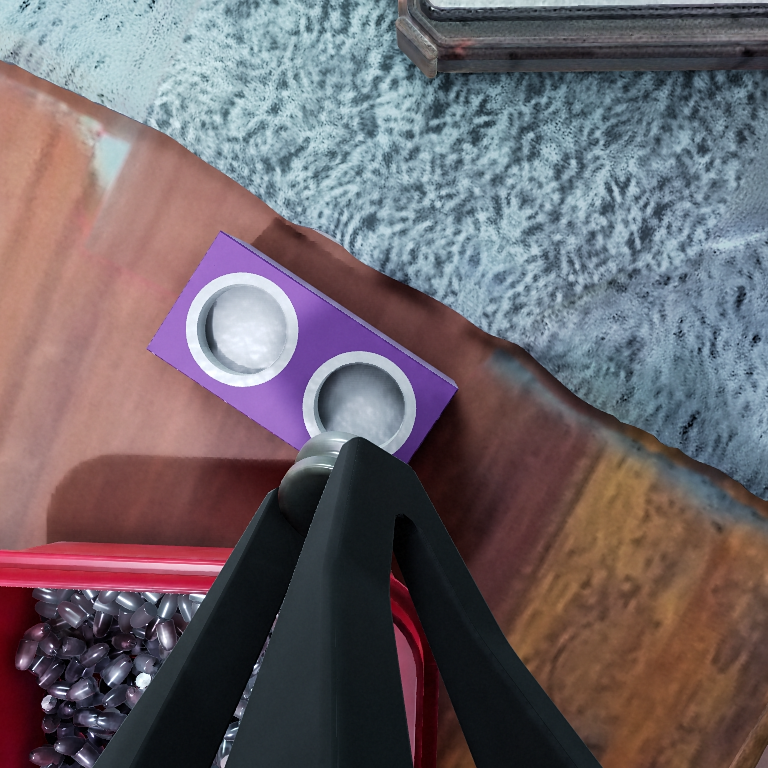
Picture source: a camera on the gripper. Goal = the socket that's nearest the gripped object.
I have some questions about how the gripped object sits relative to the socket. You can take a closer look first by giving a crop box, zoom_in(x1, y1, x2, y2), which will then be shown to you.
zoom_in(250, 310, 540, 600)
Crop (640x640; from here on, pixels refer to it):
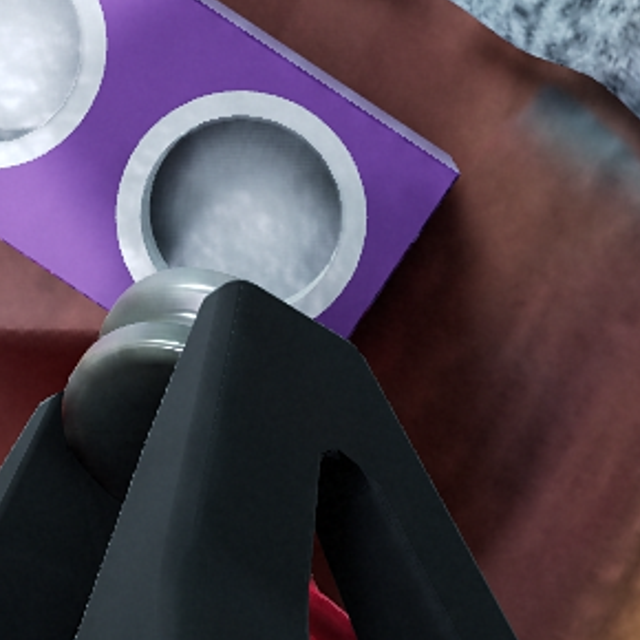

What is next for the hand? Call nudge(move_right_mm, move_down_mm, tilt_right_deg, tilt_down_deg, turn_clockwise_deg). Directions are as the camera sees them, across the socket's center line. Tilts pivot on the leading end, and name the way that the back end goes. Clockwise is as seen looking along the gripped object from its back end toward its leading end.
nudge(-0.6, -7.2, 10, -23, 0)
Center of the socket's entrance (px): (240, 216)
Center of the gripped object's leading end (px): (207, 355)
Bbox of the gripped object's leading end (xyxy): [107, 264, 309, 440]
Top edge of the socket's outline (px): (240, 115)
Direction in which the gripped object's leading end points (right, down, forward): [0.23, -0.46, 0.86]

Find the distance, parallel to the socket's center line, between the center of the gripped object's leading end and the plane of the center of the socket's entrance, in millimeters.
Hard to tell from nearly end-on: roughly 28 to 46 mm. A look from the side would settle it.
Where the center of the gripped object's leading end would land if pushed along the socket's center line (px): (247, 286)
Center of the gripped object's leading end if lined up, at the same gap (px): (198, 265)
